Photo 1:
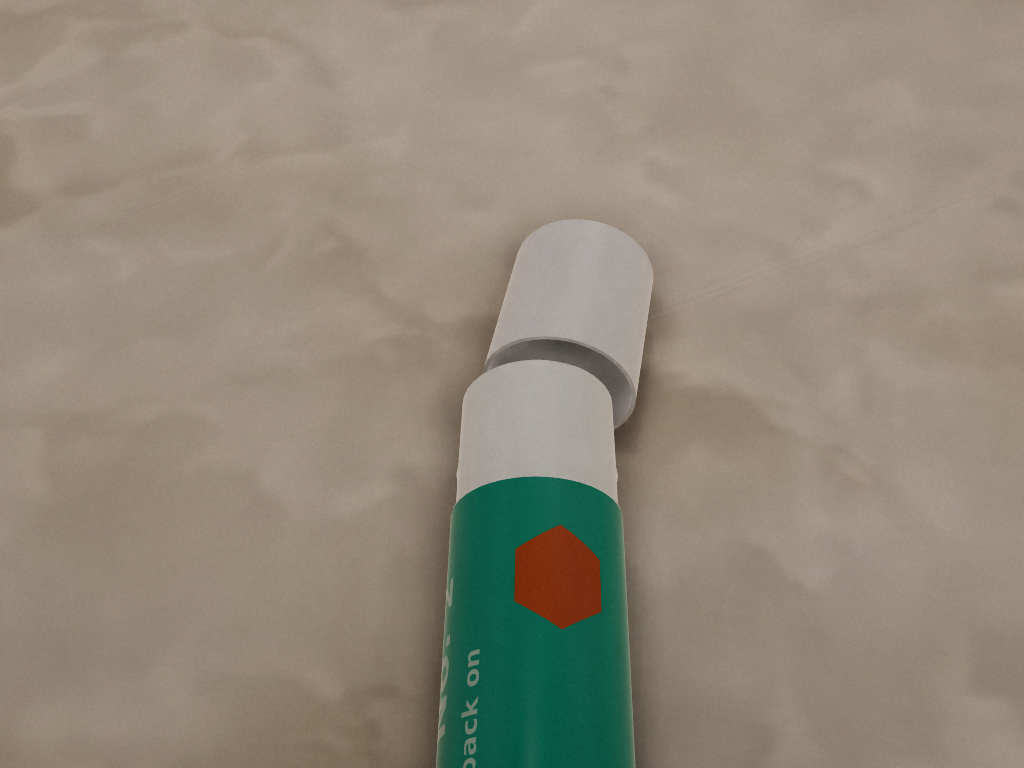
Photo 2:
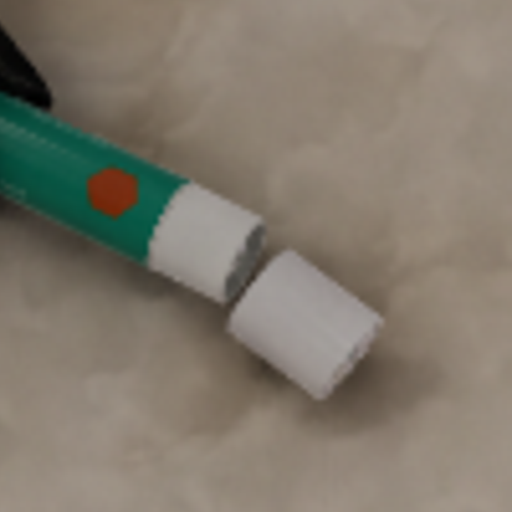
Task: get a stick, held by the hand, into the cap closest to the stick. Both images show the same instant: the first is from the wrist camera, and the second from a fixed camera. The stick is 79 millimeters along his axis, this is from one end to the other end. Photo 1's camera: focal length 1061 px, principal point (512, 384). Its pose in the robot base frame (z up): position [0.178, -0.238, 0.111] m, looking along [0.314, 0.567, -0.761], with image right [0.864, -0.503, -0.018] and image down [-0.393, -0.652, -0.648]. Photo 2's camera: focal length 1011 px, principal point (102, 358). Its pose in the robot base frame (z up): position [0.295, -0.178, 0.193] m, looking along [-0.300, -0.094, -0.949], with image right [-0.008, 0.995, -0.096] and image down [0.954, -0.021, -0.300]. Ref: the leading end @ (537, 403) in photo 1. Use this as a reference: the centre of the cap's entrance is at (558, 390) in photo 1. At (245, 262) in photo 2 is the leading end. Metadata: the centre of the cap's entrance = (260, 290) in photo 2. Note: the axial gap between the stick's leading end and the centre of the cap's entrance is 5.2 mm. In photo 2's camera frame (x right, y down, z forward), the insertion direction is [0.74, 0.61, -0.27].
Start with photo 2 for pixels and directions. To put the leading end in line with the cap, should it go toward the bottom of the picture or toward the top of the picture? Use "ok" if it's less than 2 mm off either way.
down
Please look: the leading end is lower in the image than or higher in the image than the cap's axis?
higher
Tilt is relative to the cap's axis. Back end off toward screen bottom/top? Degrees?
Toward screen bottom, 11°
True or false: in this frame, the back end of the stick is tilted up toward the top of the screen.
False
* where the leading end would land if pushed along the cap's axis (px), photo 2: (266, 278)
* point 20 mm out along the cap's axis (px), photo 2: (180, 230)
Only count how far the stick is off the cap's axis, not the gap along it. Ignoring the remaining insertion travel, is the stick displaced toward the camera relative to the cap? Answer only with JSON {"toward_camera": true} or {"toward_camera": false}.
{"toward_camera": true}
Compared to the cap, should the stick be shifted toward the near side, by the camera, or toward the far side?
Toward the far side, 2.4 mm.
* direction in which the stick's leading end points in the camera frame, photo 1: [0.02, -0.80, 0.60]
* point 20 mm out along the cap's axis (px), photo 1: (529, 523)
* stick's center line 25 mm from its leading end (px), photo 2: (133, 207)
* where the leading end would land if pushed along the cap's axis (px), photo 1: (544, 371)
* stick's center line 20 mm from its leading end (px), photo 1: (536, 554)
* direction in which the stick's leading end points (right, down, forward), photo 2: [0.84, 0.46, -0.30]
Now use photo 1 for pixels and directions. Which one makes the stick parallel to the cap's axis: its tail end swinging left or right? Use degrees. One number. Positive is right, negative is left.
-10
